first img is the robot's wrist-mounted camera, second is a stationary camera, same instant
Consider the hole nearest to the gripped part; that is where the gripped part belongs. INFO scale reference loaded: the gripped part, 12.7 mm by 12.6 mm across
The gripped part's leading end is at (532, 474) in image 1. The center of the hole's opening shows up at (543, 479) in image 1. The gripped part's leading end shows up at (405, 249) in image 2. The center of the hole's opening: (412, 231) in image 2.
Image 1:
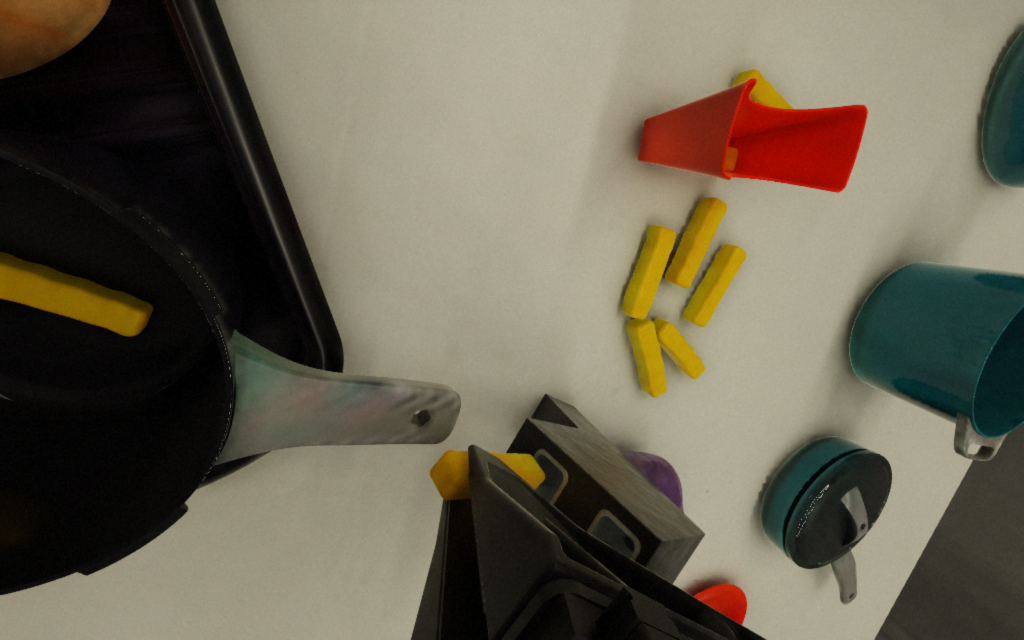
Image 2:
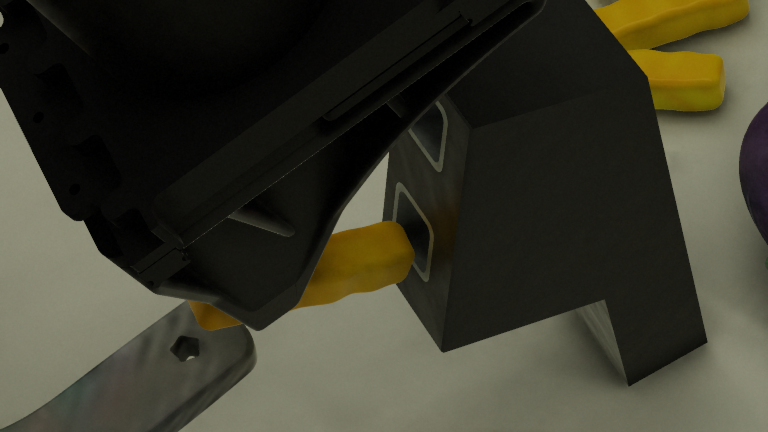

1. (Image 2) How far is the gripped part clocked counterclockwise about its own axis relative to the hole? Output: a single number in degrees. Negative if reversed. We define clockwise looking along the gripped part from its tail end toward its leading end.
-11
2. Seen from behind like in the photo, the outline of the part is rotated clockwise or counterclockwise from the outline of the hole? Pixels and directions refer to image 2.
clockwise
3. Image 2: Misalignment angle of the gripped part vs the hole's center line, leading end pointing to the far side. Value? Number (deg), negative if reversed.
3
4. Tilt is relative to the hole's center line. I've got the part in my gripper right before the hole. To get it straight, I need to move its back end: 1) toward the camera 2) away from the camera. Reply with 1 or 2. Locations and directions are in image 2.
2
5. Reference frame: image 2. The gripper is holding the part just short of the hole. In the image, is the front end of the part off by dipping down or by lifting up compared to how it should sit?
down
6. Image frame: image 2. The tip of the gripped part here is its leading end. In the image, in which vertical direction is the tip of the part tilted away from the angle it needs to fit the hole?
Down
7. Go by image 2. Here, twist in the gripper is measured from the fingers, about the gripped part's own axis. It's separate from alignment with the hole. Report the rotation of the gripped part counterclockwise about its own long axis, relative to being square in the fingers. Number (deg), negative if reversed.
-6
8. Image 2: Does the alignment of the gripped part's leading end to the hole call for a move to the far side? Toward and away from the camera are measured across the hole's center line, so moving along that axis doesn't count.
No
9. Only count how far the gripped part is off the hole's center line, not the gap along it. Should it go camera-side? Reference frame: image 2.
Yes.
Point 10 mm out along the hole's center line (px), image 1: (528, 478)
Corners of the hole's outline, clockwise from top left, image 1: (540, 451), (566, 476), (546, 508), (521, 482)
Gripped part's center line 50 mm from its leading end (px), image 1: (449, 475)
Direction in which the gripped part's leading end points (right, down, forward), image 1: [0.57, 0.25, 0.78]
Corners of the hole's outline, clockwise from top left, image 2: (399, 186), (430, 230), (425, 277), (394, 233)
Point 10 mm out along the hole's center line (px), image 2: (373, 243)
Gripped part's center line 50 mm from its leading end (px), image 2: (208, 298)
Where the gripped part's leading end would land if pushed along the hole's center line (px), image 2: (413, 247)
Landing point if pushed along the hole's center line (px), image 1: (535, 474)
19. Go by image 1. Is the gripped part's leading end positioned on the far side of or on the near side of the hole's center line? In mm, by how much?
Far side, 4.0 mm
